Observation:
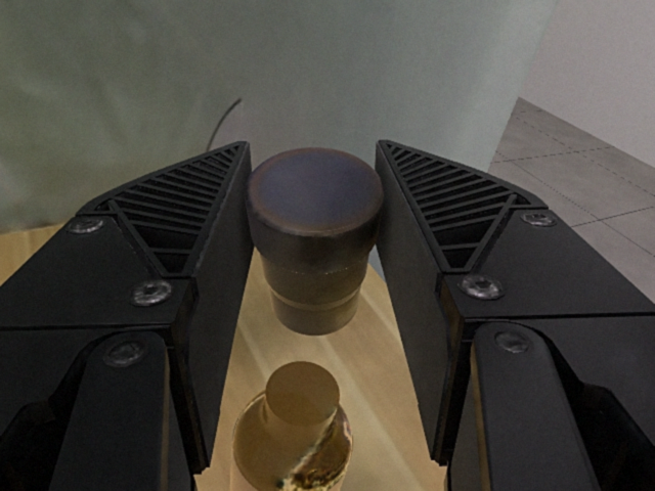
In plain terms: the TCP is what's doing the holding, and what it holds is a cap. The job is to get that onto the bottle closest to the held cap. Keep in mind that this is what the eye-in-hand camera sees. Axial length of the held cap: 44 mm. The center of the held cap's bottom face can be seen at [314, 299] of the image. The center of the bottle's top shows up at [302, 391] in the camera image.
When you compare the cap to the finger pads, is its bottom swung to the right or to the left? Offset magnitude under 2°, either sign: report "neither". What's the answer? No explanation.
neither

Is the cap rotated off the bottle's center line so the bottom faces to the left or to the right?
right

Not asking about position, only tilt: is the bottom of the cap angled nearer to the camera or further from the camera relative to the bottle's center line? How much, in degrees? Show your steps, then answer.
If it were straight, the cap would be seen about 46° from end-on
It's seen about 36° from end-on
Its tail end leans 46 - 36 = 10° nearer to the camera, so its bottom points further from the camera
=> 10° further

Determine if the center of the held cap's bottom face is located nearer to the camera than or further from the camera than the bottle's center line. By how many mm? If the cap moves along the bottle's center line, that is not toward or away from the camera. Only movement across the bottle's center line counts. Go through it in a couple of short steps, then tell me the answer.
Bottom at [314, 299], bottle at [302, 391]
Gap along the axis ≈ 33.3 mm
Pushed straight on, it lands at [302, 366]
Its miss has a component of 24.8 px further from the camera
Scale that way ≈ 2.47 px/mm
Offset = 24.8 / 2.47 = 10.0 mm
=> 10.0 mm further

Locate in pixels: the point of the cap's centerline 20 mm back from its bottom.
[314, 255]

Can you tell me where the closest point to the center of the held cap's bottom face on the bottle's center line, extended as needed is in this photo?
[316, 324]

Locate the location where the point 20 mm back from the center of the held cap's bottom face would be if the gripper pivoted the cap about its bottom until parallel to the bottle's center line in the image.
[324, 248]

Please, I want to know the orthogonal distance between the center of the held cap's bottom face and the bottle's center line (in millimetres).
10.2
